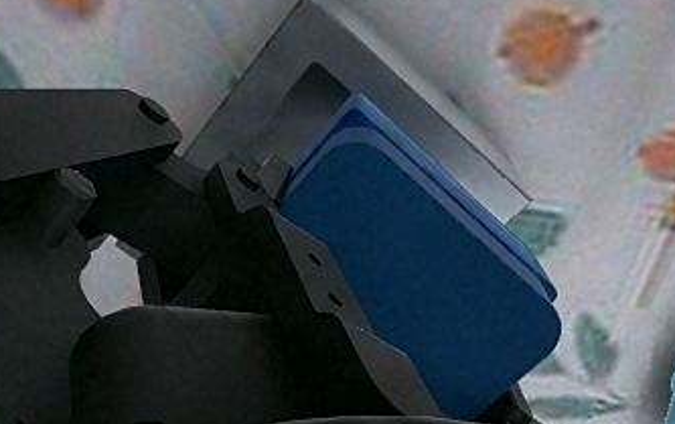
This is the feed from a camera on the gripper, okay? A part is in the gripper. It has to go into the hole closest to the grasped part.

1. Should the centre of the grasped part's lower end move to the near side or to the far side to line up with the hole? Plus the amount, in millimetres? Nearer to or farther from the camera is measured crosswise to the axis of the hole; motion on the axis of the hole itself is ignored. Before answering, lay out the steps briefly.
Leading end at [367, 259], hole at [328, 211]
Gap along the axis ≈ 34.1 mm
Pushed straight in, it lands at [367, 211]
Its miss has a component of 2.8 px to the near side
Scale that way ≈ 2.94 px/mm
Offset = 2.8 / 2.94 = 1.0 mm
So: Far side, 1.0 mm
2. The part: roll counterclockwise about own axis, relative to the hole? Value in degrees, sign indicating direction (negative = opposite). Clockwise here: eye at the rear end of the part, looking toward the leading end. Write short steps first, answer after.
Across its leading end, its midline runs from [277, 182] to [450, 330]
Matched to the hole, that would run from [276, 182] to [450, 329]
So it's rolled about 0°
So: 0
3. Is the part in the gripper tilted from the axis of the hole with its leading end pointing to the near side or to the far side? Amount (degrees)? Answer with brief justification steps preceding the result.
Leading end at [367, 259]
30 mm back along its center line: [366, 302]
If it were straight, that would be at [366, 315]
The difference has a component of 12.3 px to the near side
At about 3.67 px/mm, that's 12.3 / 3.67 = 3.4 mm
Its rear end leans asin(3.4 / 30) = 7° that way, so its leading end points to the far side
So: Far side, 7°
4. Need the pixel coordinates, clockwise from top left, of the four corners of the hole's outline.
[313, 58], [476, 203], [340, 333], [185, 218]
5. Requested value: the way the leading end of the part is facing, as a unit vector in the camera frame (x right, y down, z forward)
[0.06, -0.41, 0.91]
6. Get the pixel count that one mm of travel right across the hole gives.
3.1
